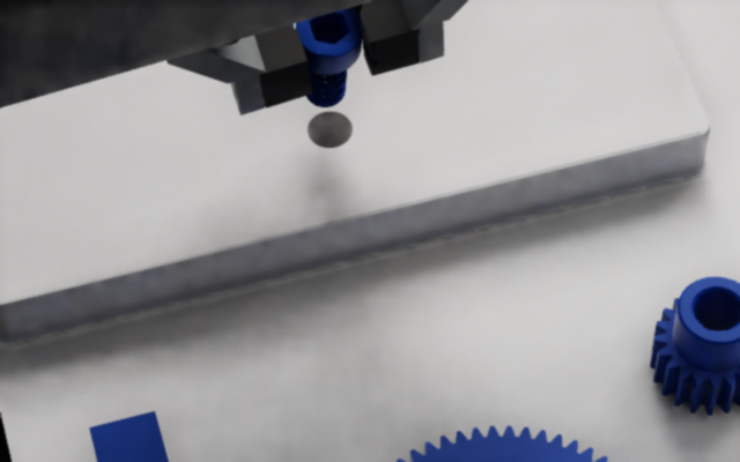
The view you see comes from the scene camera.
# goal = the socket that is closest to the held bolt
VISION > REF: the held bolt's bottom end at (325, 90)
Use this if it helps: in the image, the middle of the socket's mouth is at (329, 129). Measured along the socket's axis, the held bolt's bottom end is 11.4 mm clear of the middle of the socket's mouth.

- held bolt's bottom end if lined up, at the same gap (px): (328, 95)

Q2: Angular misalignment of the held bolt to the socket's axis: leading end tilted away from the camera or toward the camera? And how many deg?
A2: away, 12 degrees

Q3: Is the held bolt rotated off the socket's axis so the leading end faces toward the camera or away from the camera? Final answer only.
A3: away
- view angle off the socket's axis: 36 degrees

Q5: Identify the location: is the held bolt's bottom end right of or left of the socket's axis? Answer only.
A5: left

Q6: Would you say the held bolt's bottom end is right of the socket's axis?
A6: no
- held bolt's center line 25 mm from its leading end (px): (328, 33)
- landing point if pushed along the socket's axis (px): (326, 123)
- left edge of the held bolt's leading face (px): (304, 90)

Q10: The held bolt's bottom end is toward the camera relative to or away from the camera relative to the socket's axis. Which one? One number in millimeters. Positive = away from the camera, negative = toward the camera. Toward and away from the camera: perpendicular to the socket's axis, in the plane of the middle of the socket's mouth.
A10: 1.5

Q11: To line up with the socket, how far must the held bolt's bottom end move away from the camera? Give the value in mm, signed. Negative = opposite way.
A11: -1.5

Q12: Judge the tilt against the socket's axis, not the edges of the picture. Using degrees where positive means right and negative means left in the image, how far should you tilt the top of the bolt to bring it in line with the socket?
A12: -3°
